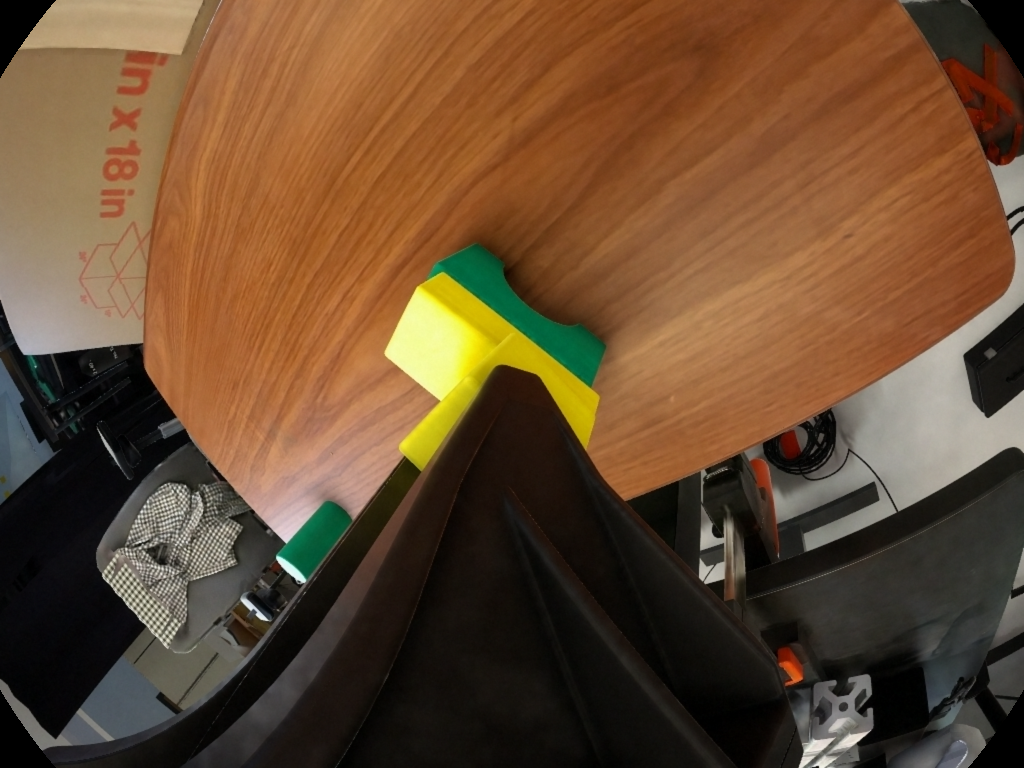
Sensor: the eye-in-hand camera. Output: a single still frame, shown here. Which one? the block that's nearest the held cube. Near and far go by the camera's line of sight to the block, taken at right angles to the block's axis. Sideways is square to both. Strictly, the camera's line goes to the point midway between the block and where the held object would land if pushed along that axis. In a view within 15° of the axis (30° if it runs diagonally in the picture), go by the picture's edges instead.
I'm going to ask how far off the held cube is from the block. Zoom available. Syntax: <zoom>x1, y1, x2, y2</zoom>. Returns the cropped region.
<zoom>230, 60, 780, 610</zoom>
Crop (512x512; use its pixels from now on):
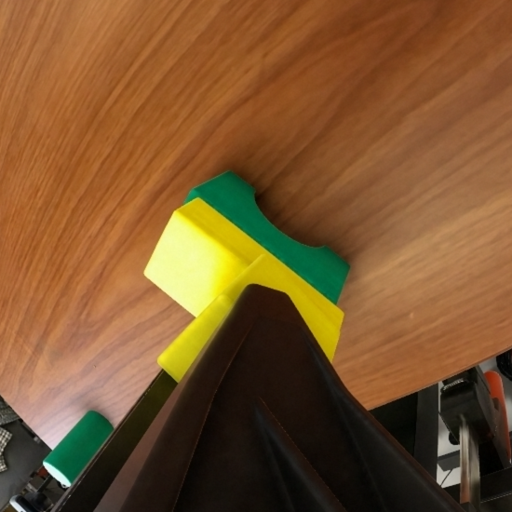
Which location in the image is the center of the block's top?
(231, 305)
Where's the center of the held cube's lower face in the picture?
(269, 320)
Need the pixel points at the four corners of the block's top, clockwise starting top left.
(173, 209), (338, 340), (282, 387), (140, 274)
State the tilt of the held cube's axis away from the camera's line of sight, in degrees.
34
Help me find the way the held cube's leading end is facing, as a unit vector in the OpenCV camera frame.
[0.32, -0.42, 0.85]
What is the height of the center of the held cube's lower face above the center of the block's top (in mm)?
4
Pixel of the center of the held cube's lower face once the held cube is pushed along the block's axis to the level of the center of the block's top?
(274, 314)
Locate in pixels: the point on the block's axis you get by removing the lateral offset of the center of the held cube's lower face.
(226, 311)
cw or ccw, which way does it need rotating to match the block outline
ccw
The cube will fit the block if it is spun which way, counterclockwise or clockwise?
counterclockwise
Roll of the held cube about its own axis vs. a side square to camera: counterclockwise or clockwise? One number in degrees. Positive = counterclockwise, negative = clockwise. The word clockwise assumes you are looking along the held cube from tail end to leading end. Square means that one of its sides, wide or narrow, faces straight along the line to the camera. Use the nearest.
-15
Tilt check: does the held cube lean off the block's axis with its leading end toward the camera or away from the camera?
Away
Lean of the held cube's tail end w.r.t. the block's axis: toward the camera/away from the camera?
Toward
